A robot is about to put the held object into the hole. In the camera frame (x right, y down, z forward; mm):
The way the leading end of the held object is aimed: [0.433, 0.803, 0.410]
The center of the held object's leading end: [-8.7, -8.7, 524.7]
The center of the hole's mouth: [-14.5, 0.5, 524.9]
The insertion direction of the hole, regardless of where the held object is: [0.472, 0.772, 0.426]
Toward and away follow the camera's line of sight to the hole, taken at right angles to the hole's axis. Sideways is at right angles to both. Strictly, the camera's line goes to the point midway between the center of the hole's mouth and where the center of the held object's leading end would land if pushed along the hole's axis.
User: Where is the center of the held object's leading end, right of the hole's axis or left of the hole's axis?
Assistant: Right
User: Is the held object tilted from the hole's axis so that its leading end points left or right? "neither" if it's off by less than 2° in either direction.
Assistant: Left
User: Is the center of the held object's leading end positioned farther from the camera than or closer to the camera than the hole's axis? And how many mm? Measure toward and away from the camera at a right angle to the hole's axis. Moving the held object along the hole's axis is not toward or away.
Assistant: 2 mm farther
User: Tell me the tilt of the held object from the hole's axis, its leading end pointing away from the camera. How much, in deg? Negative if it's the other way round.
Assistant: -1
